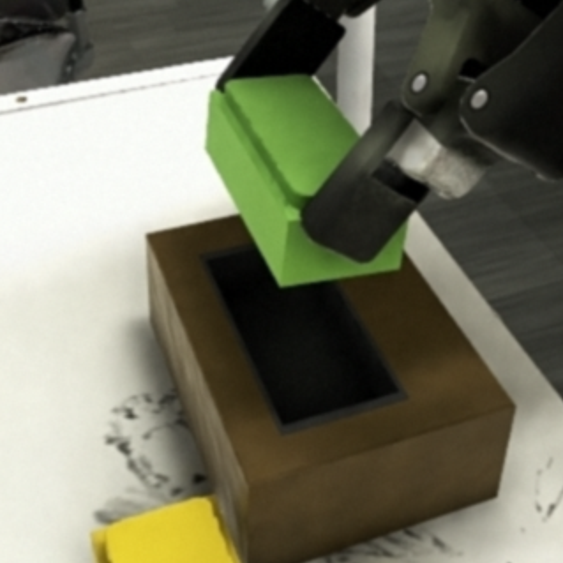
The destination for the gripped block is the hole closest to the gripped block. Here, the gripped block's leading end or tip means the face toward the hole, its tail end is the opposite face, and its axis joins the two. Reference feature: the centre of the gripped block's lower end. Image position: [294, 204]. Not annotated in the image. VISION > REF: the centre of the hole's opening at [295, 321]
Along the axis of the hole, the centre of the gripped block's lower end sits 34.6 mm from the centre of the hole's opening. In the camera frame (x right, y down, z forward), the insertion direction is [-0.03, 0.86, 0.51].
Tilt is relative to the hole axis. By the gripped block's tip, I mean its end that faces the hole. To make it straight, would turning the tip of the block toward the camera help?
No

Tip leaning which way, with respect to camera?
Toward the camera.

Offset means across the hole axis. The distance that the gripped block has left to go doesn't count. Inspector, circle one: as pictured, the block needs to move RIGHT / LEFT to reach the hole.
Right

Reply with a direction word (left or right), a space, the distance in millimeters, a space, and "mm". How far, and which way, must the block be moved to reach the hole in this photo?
right 1.7 mm

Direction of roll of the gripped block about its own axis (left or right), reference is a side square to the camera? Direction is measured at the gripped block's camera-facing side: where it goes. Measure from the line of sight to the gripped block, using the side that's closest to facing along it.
right

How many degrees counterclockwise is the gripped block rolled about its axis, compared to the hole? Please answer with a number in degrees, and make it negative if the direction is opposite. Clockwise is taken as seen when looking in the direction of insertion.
-1

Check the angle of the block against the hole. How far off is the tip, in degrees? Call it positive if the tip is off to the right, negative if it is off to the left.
-4°

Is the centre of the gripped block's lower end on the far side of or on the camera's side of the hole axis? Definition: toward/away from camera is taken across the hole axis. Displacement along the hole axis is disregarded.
far side

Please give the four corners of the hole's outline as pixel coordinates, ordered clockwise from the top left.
[205, 260], [306, 237], [399, 391], [282, 425]

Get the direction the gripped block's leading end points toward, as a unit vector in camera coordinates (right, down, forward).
[-0.10, 0.89, 0.45]

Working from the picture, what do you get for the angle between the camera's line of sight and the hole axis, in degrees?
45

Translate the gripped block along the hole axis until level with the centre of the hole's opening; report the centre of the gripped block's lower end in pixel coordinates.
[290, 299]

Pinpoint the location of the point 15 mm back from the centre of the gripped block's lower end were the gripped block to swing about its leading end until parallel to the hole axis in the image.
[296, 159]
